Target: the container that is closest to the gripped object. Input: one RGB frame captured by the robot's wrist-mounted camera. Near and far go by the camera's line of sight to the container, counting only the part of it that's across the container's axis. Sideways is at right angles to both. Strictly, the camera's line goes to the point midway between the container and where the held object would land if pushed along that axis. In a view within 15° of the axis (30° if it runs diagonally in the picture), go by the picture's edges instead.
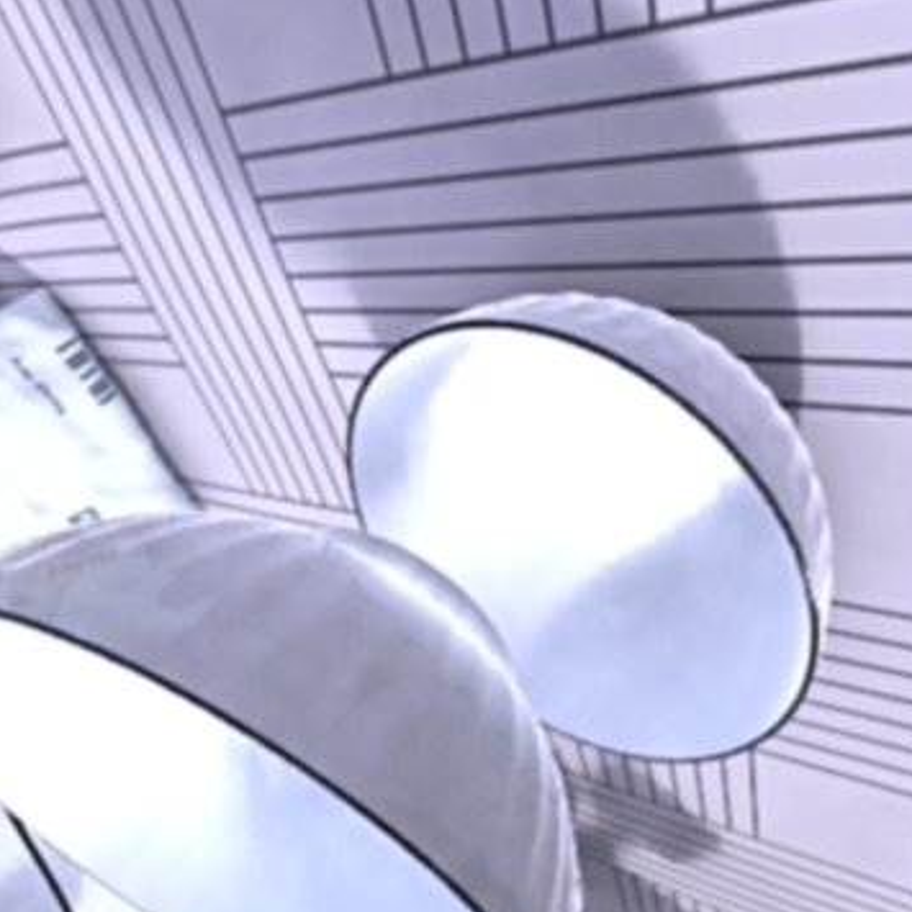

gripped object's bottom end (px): (388, 642)
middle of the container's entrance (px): (555, 582)
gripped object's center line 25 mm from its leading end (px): (319, 739)
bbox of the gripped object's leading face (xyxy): [264, 524, 518, 737]
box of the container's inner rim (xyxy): [351, 329, 809, 758]
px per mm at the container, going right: 4.5
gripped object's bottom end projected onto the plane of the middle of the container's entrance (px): (503, 516)

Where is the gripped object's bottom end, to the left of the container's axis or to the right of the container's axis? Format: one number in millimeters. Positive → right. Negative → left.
-17.8

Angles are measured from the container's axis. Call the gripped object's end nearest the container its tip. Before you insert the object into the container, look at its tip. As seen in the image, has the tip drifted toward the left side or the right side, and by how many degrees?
The left side, 6.0 degrees

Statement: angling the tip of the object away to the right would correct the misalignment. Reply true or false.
true

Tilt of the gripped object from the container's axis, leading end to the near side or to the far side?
far side

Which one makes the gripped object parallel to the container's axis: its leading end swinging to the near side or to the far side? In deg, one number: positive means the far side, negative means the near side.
-5.7

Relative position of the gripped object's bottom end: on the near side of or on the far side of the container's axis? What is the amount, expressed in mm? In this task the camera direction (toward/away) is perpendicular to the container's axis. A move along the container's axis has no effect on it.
5.0 mm to the near side
